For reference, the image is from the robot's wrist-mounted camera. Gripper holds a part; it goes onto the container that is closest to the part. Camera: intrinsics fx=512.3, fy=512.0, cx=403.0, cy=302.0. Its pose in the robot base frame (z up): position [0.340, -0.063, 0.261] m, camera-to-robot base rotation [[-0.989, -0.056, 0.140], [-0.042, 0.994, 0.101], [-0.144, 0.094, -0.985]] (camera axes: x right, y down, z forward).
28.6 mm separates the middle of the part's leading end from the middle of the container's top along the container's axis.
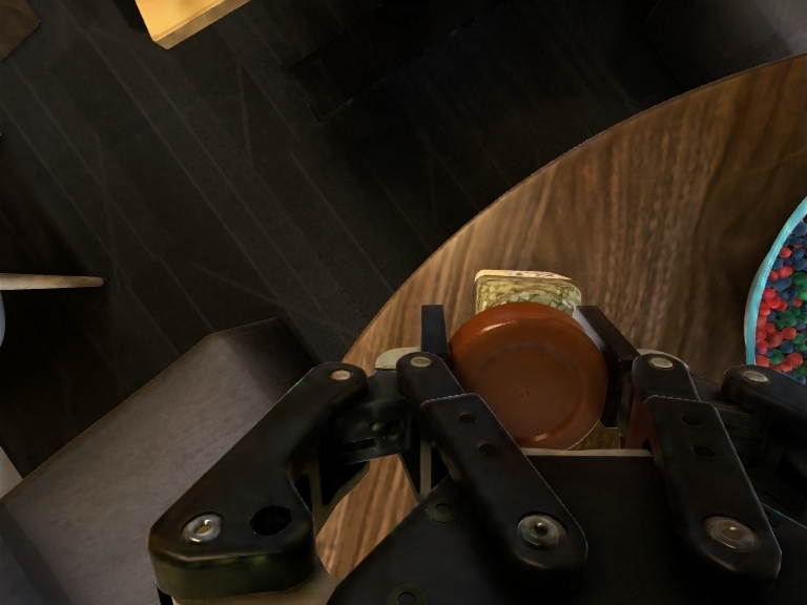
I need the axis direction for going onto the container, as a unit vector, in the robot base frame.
[0.00, 0.00, -1.00]

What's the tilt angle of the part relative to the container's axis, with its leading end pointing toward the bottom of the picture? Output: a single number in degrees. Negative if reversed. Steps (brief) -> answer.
Leading end at x=517, y=374
10 mm back along its center line: x=523, y=391
If it were straight, that would be at x=520, y=382
The difference has a component of 8.8 px toward the bottom of the picture
At about 3.65 px/mm, that's 8.8 / 3.65 = 2.4 mm
Its rear end leans asin(2.4 / 10) = 14° that way, so its leading end points toward the top of the picture
Final answer: -14

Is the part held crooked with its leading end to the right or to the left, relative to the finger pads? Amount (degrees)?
1° right

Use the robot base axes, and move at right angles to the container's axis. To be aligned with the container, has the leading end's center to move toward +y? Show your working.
Move to the right ≈ 6.8 mm, along [-1.00, -0.04, 0.00]
Move toward the bottom of the picture ≈ -4.1 mm, along [-0.04, 1.00, 0.00]
y: 6.8 × -0.04 + -4.1 × 1.0 = -4.4 mm
Final answer: no

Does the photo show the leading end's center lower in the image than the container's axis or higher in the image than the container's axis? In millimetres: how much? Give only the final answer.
4.1 mm lower

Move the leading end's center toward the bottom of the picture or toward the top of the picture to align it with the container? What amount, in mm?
4.1 mm up

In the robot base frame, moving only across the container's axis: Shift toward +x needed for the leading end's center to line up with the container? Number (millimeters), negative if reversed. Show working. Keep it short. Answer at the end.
Move to the right ≈ 6.8 mm, along [-1.00, -0.04, 0.00]
Move toward the bottom of the picture ≈ -4.1 mm, along [-0.04, 1.00, 0.00]
x: 6.8 × -1.0 + -4.1 × -0.04 = -6.6 mm
Final answer: -6.6

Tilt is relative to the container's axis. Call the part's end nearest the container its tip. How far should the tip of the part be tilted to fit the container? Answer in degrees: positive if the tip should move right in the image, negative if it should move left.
+6°

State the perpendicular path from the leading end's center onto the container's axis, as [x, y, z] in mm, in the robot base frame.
[-6.6, -4.4, 0.0]

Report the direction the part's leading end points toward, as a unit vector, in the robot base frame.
[0.11, -0.24, -0.97]

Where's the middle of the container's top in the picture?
x=532, y=343

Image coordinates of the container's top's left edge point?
x=476, y=342

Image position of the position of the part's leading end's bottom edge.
x=513, y=441

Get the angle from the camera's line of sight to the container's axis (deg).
11

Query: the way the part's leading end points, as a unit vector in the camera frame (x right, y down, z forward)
[0.04, -0.33, 0.94]

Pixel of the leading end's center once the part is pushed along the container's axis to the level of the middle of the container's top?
x=511, y=354
